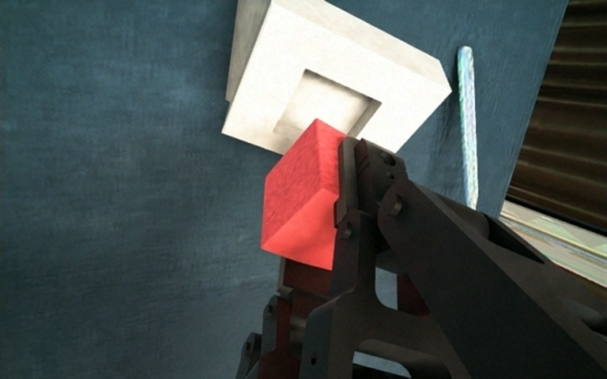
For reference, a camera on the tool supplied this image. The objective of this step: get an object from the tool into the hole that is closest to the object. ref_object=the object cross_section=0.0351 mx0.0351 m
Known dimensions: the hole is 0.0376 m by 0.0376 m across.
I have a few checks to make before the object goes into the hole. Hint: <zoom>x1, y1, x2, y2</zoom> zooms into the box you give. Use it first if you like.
<zoom>190, 0, 490, 300</zoom>
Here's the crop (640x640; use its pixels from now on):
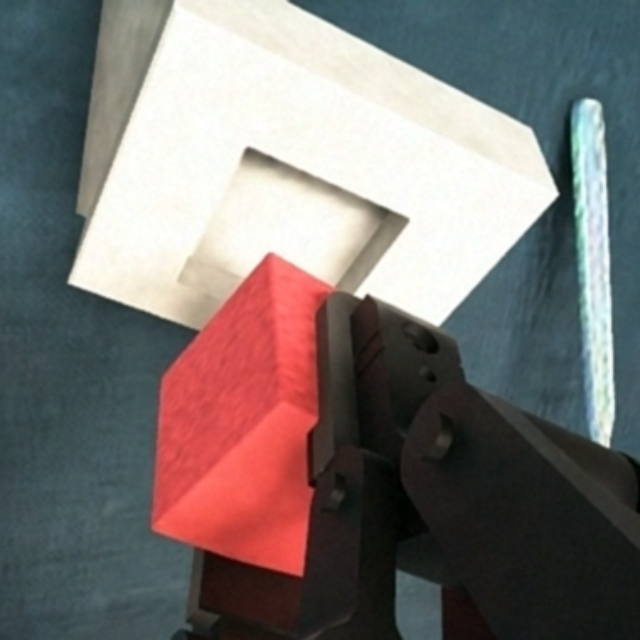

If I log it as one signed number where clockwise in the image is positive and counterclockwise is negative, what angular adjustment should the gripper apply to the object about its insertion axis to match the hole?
-10°

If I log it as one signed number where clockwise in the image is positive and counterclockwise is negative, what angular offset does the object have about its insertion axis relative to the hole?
10°

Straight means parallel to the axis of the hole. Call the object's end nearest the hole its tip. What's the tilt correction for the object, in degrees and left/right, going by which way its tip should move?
4° right

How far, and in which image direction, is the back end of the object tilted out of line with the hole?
4° to the right

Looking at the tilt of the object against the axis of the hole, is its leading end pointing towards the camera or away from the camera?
Away

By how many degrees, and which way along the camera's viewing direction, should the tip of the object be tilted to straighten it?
2° toward the camera

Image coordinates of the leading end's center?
(289, 358)

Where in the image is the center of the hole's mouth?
(288, 252)

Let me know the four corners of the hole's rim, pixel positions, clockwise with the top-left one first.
(246, 145), (411, 219), (321, 337), (175, 282)

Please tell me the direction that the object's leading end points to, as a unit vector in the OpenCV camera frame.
[-0.03, -0.72, 0.69]

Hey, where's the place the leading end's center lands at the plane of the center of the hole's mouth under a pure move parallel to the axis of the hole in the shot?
(288, 250)

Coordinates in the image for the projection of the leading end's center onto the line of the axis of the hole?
(288, 359)
